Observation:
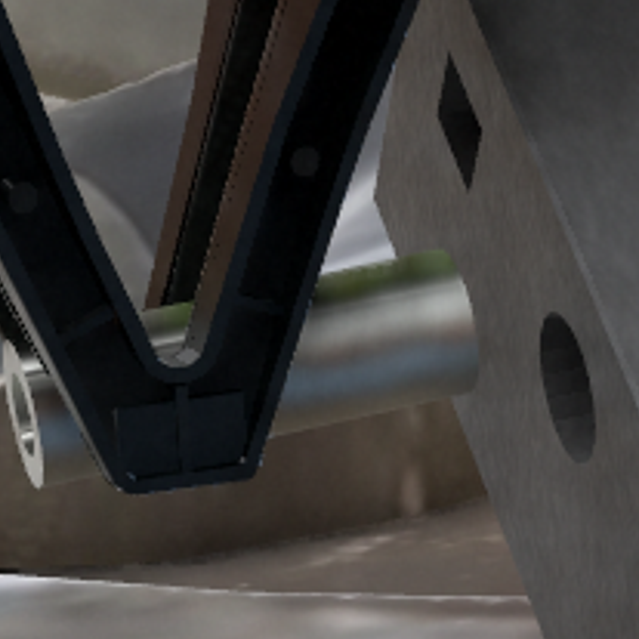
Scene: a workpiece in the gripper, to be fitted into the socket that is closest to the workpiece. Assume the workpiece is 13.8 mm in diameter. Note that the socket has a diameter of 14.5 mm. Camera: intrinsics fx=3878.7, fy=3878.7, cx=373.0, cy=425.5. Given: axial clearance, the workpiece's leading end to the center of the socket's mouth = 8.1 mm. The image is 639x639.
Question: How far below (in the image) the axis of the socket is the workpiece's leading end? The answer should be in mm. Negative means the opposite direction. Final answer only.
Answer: -8.4
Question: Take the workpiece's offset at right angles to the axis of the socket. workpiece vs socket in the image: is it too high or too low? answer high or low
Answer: high
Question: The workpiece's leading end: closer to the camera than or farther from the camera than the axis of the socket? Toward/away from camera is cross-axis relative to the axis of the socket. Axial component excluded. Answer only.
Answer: Farther
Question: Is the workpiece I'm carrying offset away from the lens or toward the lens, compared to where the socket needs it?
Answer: It's offset away from the lens.
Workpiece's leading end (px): (453, 321)
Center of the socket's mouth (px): (567, 388)
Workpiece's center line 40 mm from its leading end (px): (43, 409)
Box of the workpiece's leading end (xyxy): [429, 249, 478, 392]
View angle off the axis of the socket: 73°
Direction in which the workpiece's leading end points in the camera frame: [0.95, -0.21, 0.24]
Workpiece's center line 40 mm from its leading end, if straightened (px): (43, 404)
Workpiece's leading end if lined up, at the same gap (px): (485, 405)
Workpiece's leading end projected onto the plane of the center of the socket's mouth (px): (534, 304)
